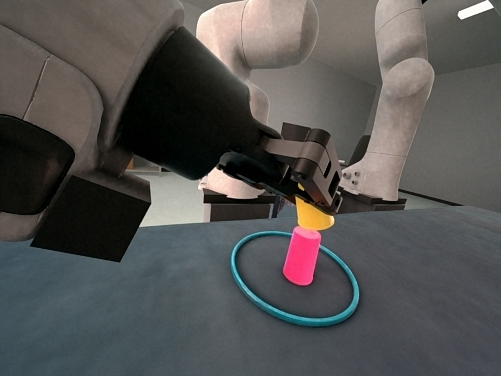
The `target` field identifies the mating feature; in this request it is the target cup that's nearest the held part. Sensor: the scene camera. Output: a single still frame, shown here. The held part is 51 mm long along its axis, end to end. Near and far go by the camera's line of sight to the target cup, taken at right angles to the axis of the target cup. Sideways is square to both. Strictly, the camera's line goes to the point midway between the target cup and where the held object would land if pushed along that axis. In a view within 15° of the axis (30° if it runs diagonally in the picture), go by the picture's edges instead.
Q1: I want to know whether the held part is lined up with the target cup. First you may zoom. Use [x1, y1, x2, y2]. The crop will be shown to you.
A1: [270, 160, 370, 260]
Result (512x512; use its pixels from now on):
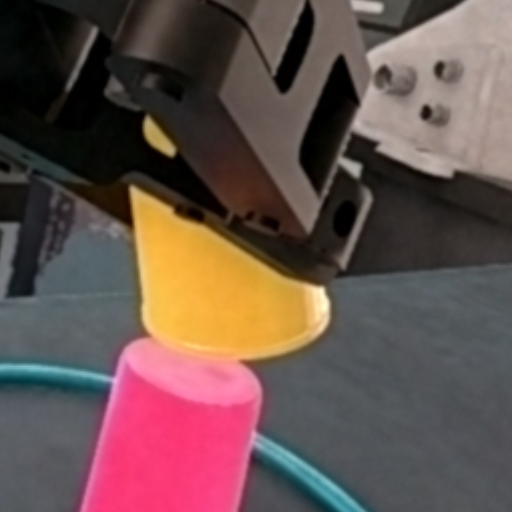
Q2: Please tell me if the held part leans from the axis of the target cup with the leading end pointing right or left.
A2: right
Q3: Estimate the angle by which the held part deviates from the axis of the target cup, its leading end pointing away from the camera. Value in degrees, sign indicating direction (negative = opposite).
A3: 9
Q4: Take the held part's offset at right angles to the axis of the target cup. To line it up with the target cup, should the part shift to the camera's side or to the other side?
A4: the camera's side
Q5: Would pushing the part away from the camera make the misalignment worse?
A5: Yes
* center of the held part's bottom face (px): [232, 312]
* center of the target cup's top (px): [192, 365]
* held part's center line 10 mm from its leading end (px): [228, 270]
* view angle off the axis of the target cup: 65°
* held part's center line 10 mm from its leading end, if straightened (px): [243, 269]
